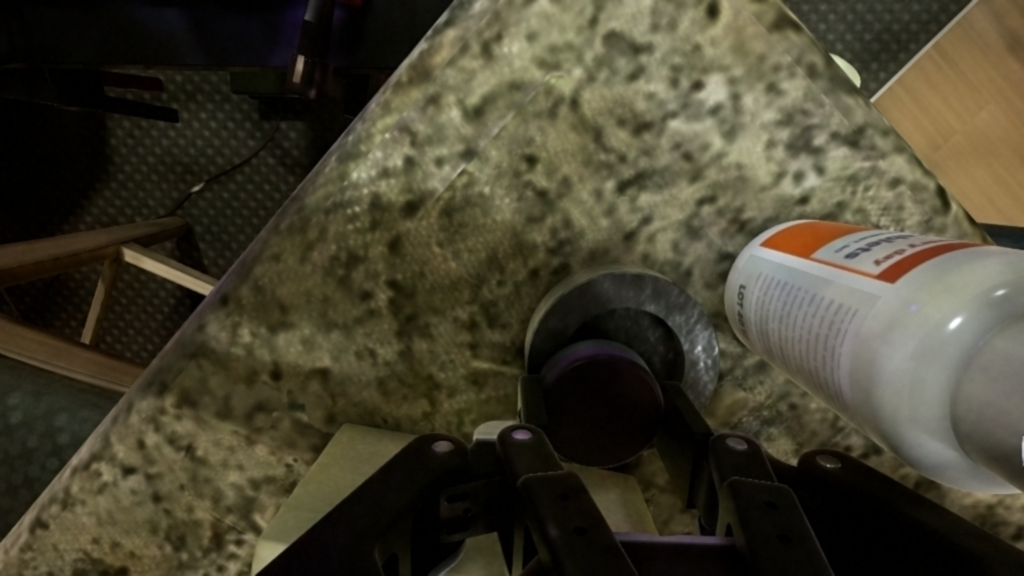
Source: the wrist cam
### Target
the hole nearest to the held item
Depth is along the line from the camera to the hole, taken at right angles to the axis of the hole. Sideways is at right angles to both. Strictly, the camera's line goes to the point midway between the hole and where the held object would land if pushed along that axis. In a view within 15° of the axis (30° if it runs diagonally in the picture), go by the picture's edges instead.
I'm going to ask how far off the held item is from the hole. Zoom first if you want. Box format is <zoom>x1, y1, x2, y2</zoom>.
<zoom>410, 290, 690, 570</zoom>
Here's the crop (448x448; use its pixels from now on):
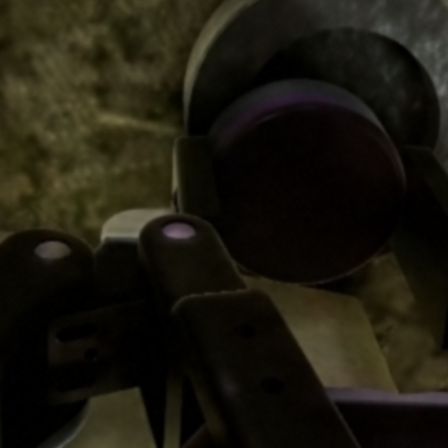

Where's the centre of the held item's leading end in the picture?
(294, 166)

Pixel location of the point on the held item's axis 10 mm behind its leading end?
(302, 190)

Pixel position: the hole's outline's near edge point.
(302, 36)

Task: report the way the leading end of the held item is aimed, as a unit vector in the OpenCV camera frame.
[-0.02, -0.27, 0.96]

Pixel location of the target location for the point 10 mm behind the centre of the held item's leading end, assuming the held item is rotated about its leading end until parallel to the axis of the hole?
(301, 187)

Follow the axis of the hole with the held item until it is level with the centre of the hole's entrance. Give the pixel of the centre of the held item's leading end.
(293, 163)

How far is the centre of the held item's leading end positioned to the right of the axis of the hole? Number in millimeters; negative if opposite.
-12

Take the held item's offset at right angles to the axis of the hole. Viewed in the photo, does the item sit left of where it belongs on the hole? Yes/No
Yes

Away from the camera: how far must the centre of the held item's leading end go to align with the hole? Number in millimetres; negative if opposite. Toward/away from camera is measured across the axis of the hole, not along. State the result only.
-4

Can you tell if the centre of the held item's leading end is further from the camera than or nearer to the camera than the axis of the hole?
Further
